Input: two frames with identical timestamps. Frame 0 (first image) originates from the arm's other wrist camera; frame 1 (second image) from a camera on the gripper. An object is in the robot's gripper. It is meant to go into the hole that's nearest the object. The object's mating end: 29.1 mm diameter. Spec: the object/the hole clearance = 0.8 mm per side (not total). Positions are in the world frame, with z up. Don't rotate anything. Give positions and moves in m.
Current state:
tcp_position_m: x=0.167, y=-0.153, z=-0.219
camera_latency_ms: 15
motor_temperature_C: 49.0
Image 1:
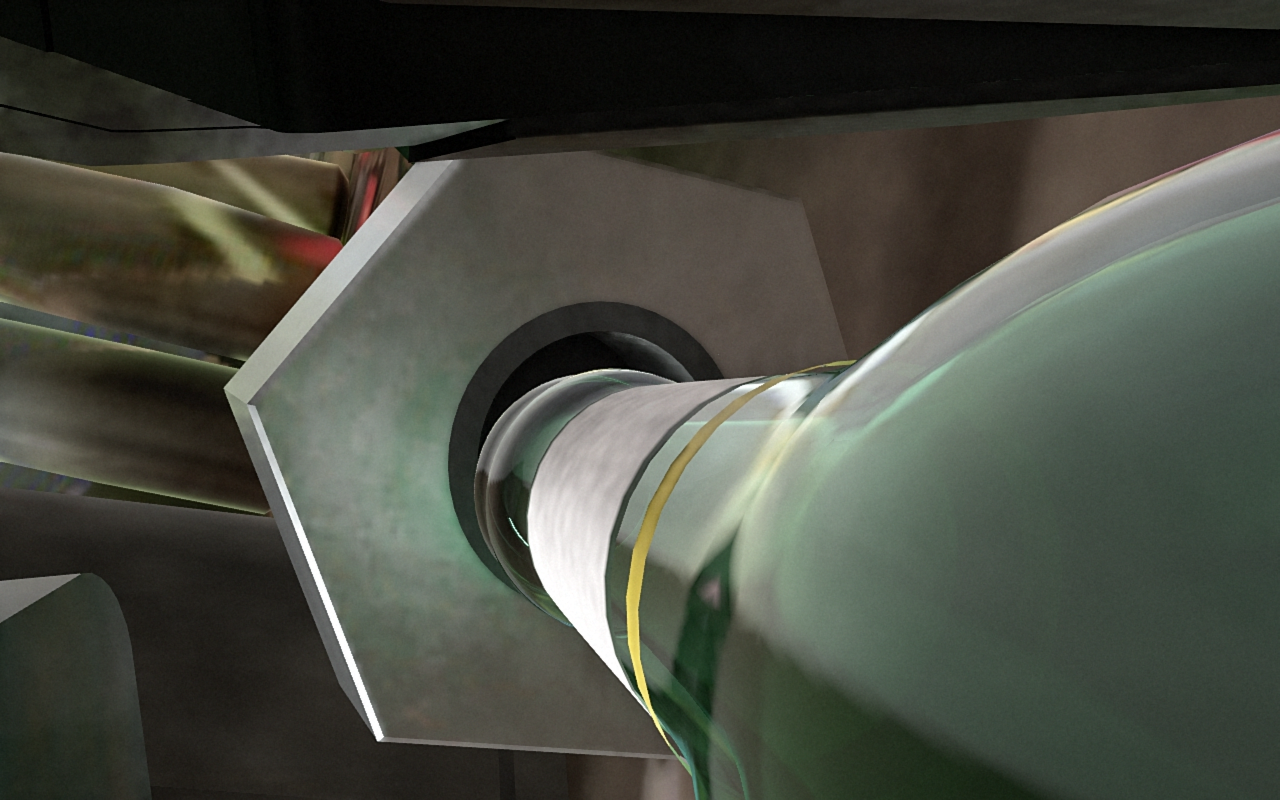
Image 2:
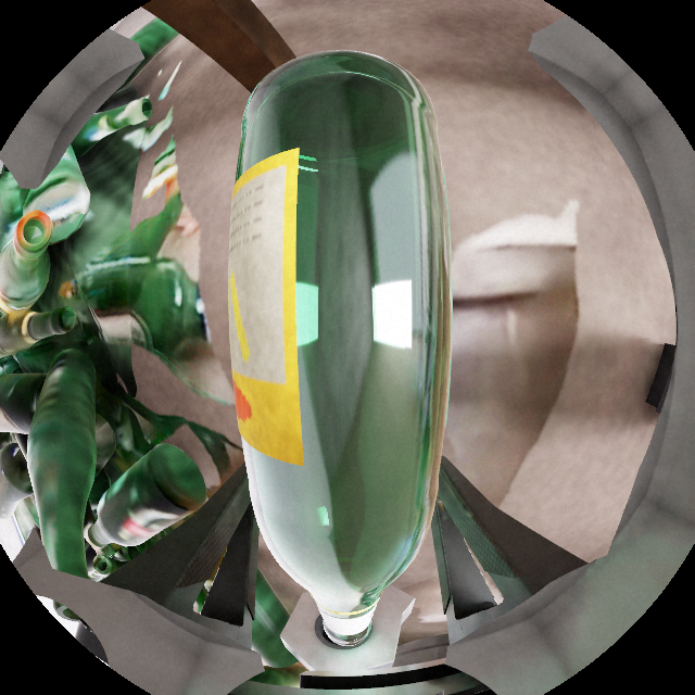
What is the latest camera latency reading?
15 ms

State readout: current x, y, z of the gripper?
x=0.167, y=-0.153, z=-0.219
